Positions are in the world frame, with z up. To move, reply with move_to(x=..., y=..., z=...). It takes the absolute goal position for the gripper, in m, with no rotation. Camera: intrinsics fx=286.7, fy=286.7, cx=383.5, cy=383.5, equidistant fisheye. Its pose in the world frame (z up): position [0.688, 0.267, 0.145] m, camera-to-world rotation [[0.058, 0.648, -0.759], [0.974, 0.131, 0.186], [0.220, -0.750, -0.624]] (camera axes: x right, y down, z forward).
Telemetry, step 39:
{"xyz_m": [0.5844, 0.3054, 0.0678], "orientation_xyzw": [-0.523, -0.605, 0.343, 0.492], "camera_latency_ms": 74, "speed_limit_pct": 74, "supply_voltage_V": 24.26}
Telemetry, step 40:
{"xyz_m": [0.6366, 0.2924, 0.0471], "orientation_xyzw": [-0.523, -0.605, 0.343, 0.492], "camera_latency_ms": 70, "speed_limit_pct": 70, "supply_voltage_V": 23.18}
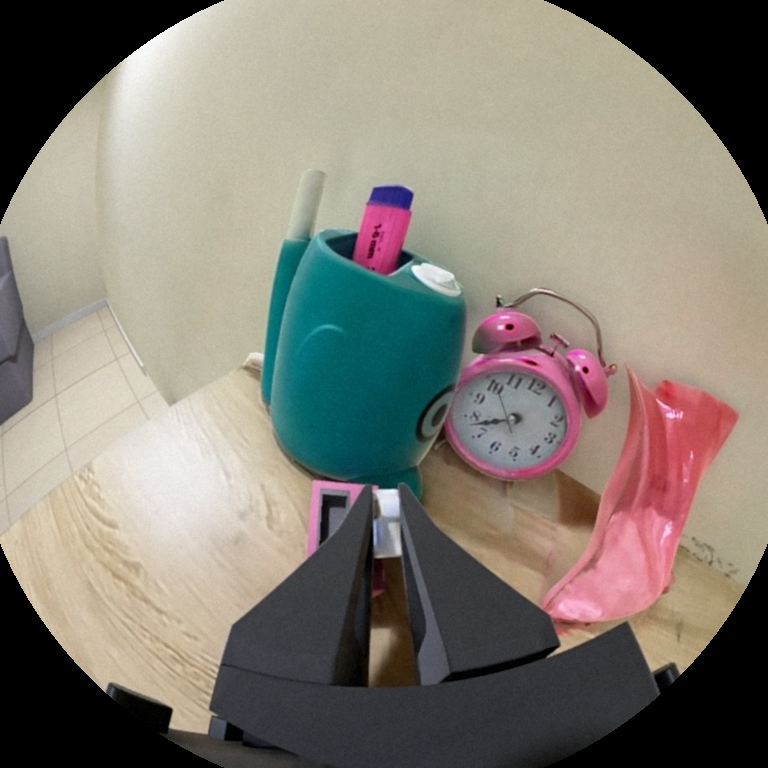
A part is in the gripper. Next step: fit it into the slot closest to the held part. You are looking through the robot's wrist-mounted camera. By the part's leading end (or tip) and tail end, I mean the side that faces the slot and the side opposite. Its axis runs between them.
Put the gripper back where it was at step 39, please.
move_to(x=0.5844, y=0.3054, z=0.0678)
